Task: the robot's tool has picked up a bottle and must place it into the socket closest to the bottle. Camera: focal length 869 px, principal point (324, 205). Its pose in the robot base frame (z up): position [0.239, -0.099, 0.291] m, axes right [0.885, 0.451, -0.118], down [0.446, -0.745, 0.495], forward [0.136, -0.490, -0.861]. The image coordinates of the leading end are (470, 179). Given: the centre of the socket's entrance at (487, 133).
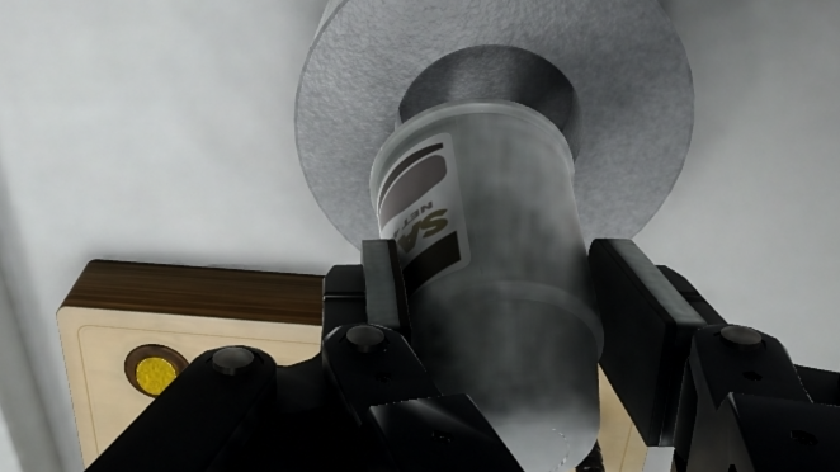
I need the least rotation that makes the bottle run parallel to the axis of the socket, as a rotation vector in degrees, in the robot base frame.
[-7, -11, 0]
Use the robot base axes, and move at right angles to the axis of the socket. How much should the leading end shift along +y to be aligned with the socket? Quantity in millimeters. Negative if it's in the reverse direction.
2
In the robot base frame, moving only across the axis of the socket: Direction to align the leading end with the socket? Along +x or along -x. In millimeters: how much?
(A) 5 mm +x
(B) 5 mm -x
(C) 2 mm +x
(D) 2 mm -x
A
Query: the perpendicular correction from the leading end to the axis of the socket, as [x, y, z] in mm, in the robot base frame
[5.0, 1.6, 0.0]
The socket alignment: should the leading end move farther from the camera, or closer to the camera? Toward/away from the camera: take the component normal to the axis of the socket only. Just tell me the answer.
Farther
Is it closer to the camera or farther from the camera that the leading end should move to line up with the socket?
Farther
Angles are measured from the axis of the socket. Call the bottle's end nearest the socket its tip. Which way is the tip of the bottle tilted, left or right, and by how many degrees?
Left, 4.3 degrees
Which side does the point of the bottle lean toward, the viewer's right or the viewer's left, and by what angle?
The viewer's left, 4.3°
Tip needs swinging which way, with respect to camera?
Away from the camera.
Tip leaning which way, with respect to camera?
Toward the camera.
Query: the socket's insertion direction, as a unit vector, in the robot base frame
[0.00, 0.00, -1.00]
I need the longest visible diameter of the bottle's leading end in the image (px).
203
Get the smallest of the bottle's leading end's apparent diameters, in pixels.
153
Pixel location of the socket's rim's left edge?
(395, 142)
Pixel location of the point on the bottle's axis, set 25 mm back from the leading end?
(484, 258)
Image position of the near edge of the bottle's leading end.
(464, 97)
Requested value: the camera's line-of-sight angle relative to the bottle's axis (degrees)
40.3
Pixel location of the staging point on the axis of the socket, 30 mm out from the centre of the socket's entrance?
(493, 191)
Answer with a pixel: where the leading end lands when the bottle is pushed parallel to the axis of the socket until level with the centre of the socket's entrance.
(467, 129)
